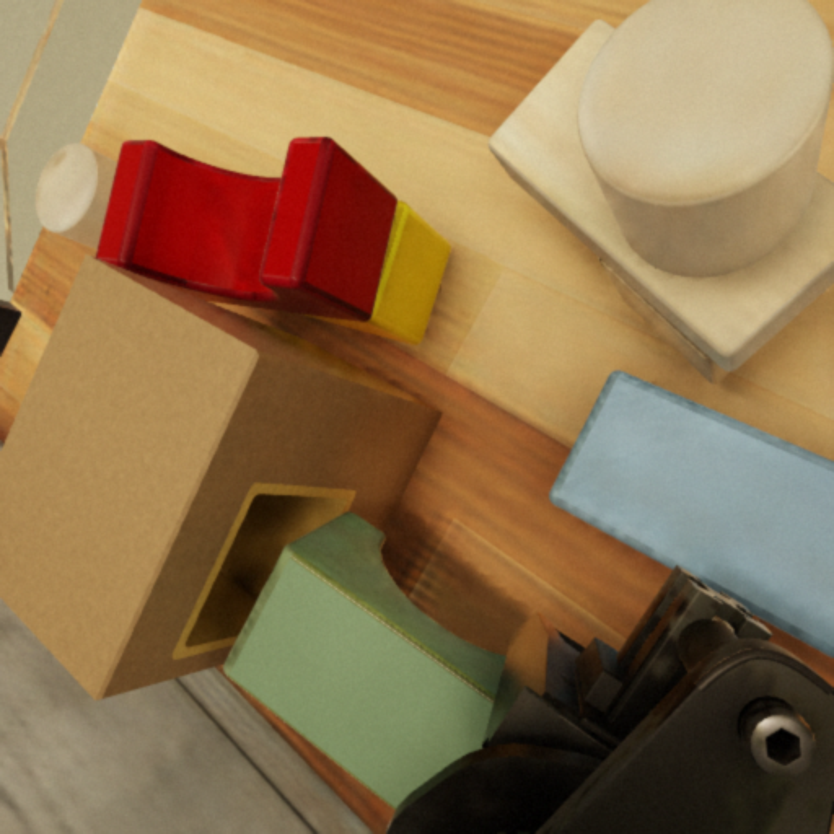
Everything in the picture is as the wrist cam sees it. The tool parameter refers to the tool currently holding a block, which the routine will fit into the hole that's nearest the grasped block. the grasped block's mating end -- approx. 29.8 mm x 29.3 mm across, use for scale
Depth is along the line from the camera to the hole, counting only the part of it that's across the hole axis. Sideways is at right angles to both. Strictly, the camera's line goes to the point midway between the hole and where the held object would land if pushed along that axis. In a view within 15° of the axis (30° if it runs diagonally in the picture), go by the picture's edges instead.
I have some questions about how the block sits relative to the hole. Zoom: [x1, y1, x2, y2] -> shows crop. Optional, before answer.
[60, 334, 560, 834]
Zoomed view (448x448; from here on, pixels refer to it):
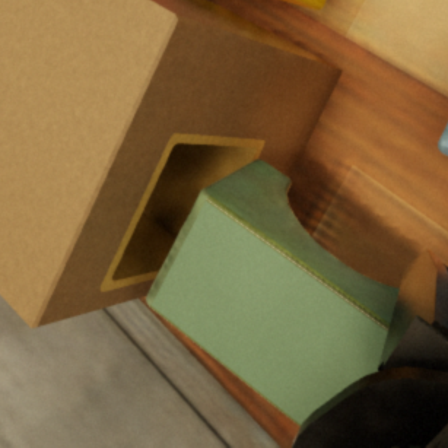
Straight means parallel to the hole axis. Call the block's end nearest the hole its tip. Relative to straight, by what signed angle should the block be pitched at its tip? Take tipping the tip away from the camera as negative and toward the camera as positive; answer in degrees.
-14°
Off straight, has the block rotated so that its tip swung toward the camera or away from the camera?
Toward the camera
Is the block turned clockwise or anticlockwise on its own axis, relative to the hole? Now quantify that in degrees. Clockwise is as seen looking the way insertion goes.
Anticlockwise, 8°
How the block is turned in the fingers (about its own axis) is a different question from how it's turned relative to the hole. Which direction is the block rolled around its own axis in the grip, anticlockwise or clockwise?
Anticlockwise
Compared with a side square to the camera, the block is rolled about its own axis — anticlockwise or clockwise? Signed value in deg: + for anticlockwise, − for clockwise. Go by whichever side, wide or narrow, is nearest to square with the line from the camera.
33
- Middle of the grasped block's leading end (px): (203, 223)
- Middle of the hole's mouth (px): (191, 208)
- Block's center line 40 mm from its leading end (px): (351, 331)
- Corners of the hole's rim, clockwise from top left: (174, 143), (258, 146), (204, 259), (109, 282)
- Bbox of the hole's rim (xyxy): [109, 143, 258, 282]
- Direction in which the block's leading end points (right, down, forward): [-0.82, -0.52, 0.23]
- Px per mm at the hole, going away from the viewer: 2.2
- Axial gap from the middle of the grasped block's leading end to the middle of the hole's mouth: 5.0 mm
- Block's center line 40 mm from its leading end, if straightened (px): (345, 332)
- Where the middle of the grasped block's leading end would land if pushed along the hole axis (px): (188, 211)
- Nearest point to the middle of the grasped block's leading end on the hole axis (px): (206, 219)
